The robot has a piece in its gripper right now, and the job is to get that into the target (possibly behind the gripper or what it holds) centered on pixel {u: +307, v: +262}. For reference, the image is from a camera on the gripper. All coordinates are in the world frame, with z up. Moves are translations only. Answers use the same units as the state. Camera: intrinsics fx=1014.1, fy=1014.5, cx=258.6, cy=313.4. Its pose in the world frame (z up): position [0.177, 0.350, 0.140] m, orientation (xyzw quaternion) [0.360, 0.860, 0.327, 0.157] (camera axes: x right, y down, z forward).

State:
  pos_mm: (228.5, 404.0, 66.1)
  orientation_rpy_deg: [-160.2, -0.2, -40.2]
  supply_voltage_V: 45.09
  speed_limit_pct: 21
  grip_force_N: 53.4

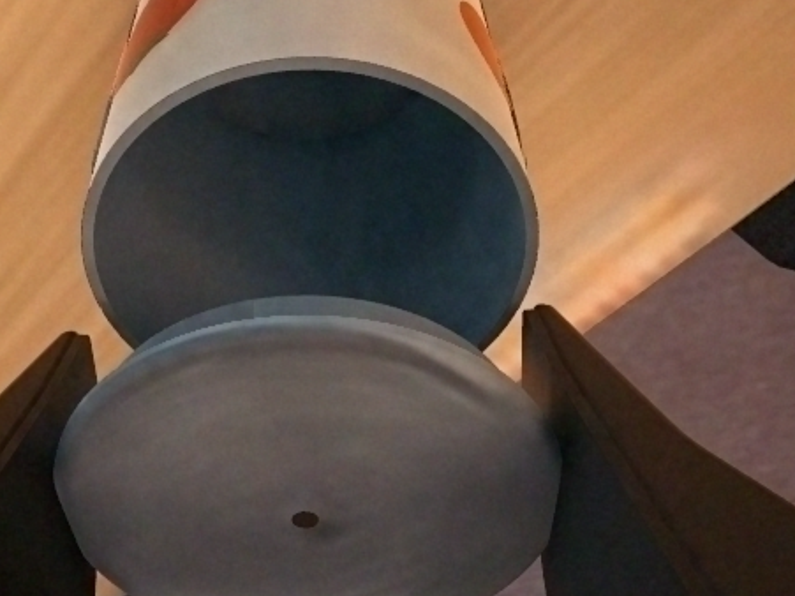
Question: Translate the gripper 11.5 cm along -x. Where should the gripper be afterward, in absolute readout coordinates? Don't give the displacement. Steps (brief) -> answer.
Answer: Now at (228.5, 404.0, 66.1)
Move by (-115.0, 0.0, 0.0)
x: 228.5 - 115.0 = 113.5
y: 404.0 + 0.0 = 404.0
z: 66.1 + 0.0 = 66.1
Answer: (113.5, 404.0, 66.1)

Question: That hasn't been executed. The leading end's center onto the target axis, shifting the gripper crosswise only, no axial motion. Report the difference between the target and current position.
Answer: (-8.8, -8.8, 0.0)
